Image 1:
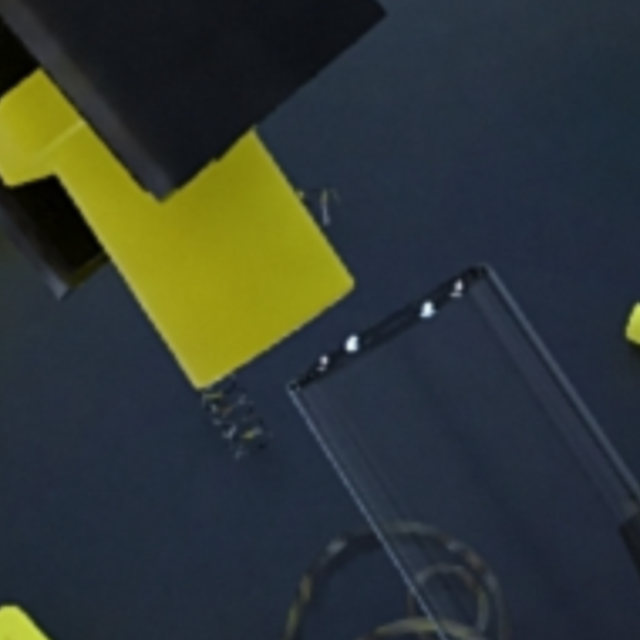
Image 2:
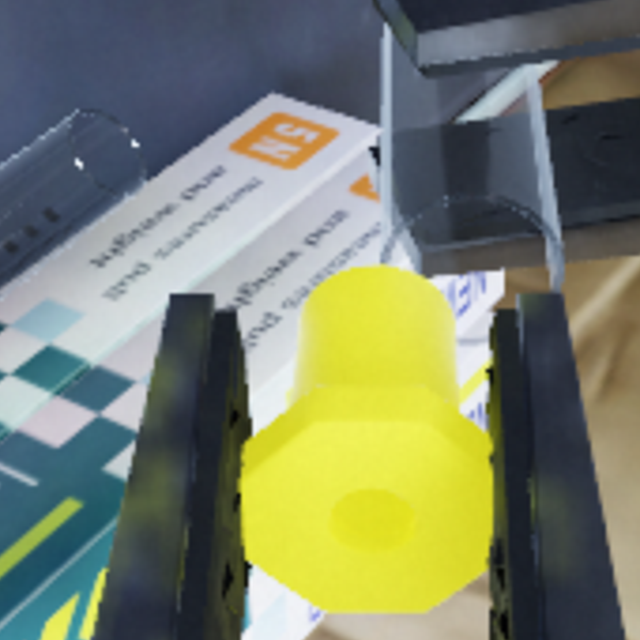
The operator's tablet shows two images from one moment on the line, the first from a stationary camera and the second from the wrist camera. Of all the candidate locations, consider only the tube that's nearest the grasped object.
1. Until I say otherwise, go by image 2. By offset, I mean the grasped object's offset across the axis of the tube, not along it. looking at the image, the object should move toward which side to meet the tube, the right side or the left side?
the right side

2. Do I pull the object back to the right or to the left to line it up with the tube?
right

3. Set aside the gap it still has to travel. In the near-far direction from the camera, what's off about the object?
It's too far from the camera.

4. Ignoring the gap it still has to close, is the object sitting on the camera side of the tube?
No
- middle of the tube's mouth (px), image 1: [385, 323]
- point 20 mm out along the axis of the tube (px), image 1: [247, 110]
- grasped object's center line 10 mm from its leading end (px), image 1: [210, 237]
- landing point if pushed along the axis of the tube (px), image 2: [377, 307]
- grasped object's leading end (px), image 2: [377, 326]
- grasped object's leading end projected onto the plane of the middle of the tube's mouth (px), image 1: [299, 373]
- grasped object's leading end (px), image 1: [277, 338]
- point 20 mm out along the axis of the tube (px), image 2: [479, 395]
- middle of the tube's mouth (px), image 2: [472, 272]

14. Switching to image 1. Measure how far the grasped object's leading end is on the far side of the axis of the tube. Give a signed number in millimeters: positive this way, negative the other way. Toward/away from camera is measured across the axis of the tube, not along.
7

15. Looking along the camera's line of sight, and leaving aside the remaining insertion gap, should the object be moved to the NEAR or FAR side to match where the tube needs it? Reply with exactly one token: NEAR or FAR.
NEAR
